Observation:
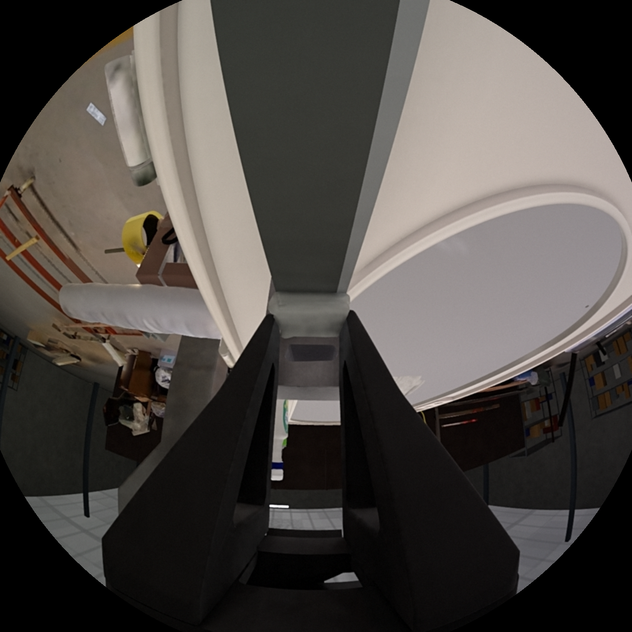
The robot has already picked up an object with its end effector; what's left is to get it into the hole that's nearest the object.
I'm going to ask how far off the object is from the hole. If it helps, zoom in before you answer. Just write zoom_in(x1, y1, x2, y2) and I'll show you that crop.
zoom_in(100, 80, 450, 430)
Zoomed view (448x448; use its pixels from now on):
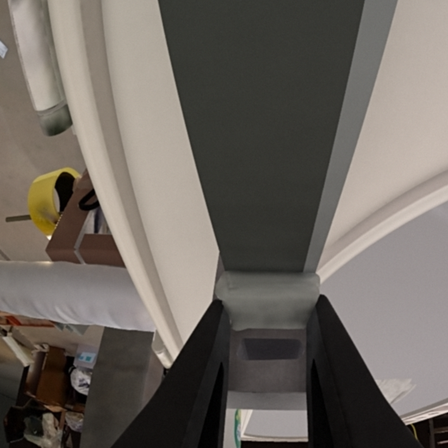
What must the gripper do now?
Tilt the object's tail end 10 degrees away from the camera, pivoting on its leading end. Then guide it straight in.
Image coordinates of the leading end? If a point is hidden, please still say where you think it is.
[269, 321]
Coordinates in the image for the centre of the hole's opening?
[270, 349]
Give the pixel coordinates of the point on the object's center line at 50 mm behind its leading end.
[271, 218]
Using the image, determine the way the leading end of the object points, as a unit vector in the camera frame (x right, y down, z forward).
[-0.03, 0.34, 0.94]
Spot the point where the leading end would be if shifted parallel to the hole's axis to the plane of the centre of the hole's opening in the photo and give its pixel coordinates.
[270, 350]
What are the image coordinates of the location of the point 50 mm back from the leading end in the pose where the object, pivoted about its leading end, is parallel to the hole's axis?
[265, 176]
